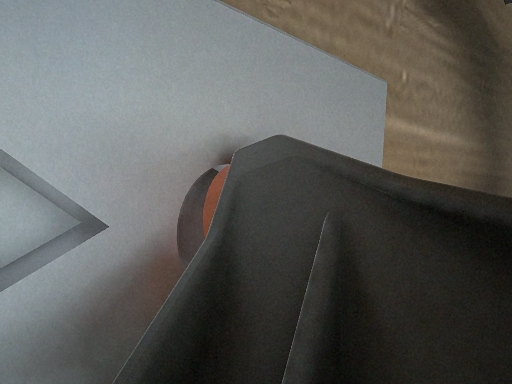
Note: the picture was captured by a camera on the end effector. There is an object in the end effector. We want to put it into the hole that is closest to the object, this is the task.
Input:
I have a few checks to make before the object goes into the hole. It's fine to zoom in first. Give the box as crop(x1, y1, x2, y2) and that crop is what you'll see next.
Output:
crop(90, 114, 360, 384)
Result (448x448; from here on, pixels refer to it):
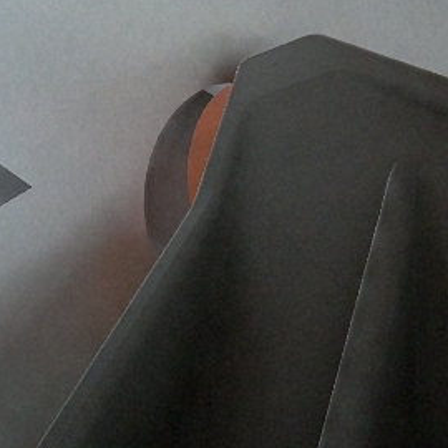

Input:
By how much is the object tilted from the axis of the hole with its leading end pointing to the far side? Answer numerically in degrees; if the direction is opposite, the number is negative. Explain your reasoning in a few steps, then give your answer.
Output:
Leading end at (252,174)
10 mm back along its center line: (309,174)
If it were straight, that would be at (305,179)
The difference has a component of 3.9 px to the far side
At about 4.75 px/mm, that's 3.9 / 4.75 = 0.8 mm
Its tail end leans asin(0.8 / 10) = 5° that way, so its leading end points to the near side
Final answer: -5

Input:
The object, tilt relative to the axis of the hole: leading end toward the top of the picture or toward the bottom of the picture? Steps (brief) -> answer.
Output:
Leading end at (252,174)
10 mm back along its center line: (309,174)
If it were straight, that would be at (305,179)
The difference has a component of 4.7 px toward the top of the picture
At about 7.42 px/mm, that's 4.7 / 7.42 = 0.6 mm
Its tail end leans asin(0.6 / 10) = 3° that way, so its leading end points toward the bottom of the picture
Final answer: down

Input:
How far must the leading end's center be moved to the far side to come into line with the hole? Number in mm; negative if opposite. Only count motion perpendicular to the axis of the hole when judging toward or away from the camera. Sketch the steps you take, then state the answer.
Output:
Leading end at (252,174), hole at (229,192)
Gap along the axis ≈ 2.8 mm
Pushed straight in, it lands at (238,172)
Its miss has a component of 6.9 px to the far side
Scale that way ≈ 4.9 px/mm
Offset = 6.9 / 4.9 = 1.4 mm
Final answer: -1.4

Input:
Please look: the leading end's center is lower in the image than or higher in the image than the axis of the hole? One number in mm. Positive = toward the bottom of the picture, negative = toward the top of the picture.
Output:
-2.9

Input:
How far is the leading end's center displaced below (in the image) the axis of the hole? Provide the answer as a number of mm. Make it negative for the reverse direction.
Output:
-2.9

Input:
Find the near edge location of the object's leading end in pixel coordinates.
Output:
(187,166)

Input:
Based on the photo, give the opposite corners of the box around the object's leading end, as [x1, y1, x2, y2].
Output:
[186, 79, 306, 269]

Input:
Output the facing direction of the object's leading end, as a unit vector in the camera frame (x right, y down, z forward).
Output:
[-0.80, 0.02, 0.60]

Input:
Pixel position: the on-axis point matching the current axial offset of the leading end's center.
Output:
(243,193)
